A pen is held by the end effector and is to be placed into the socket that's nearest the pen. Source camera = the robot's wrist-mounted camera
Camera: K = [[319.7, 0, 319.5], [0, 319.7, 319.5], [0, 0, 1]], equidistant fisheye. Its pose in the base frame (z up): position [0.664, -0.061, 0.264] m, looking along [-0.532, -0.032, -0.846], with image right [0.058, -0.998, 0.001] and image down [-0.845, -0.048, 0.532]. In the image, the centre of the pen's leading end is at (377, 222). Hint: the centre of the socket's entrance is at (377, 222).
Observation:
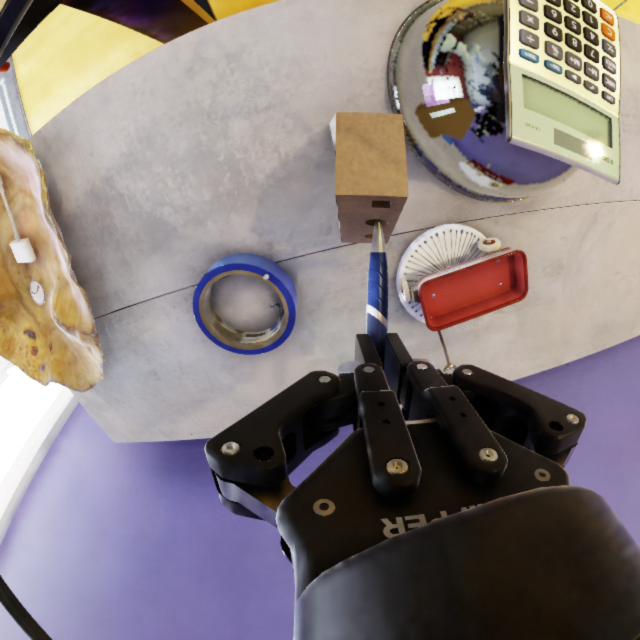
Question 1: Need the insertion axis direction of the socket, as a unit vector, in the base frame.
[0.84, 0.02, -0.54]

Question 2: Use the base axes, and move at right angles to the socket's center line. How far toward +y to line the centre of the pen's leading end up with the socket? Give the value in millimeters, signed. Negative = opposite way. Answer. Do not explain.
-1

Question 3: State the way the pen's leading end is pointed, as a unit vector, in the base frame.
[0.93, 0.06, -0.36]

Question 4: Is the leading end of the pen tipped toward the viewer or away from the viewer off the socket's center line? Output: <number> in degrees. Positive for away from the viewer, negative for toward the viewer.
-12

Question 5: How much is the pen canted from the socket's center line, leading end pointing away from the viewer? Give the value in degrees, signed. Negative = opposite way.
-12

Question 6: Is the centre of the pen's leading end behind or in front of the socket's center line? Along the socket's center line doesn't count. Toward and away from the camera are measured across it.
in front
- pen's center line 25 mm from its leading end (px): (378, 270)
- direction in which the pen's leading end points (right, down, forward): [-0.01, -0.98, -0.20]
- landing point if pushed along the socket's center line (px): (377, 219)
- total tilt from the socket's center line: 12 degrees
